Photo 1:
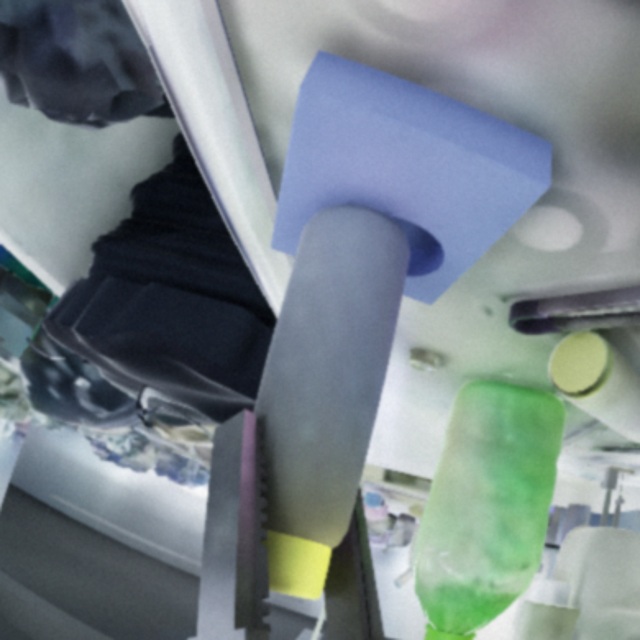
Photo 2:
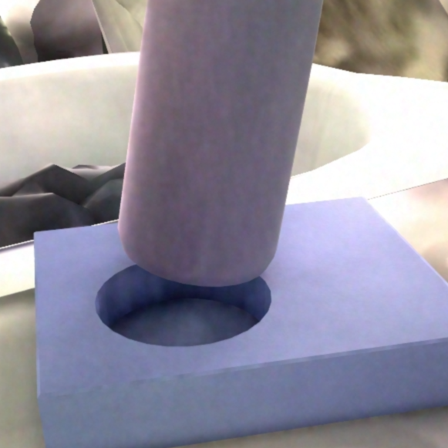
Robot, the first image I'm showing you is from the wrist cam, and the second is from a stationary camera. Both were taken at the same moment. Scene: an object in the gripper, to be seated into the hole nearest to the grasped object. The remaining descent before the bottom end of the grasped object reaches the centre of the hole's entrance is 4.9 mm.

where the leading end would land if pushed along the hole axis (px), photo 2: [196, 267]
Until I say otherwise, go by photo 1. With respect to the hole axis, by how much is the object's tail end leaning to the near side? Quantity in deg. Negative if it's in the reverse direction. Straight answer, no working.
9.0
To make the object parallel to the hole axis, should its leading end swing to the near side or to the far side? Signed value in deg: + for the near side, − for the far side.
9.0
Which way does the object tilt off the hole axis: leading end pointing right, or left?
left
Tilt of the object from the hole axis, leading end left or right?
left
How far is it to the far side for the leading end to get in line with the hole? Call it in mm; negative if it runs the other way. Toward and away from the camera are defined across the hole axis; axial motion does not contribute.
7.0
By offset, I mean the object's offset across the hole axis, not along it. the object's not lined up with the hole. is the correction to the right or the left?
to the right
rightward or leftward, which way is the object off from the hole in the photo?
leftward
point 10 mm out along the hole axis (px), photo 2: [181, 257]
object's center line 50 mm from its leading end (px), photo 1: [326, 367]
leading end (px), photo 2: [195, 249]
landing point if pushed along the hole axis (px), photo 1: [360, 228]
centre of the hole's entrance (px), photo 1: [390, 247]
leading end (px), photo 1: [357, 239]
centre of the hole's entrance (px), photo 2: [183, 296]
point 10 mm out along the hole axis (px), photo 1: [384, 271]
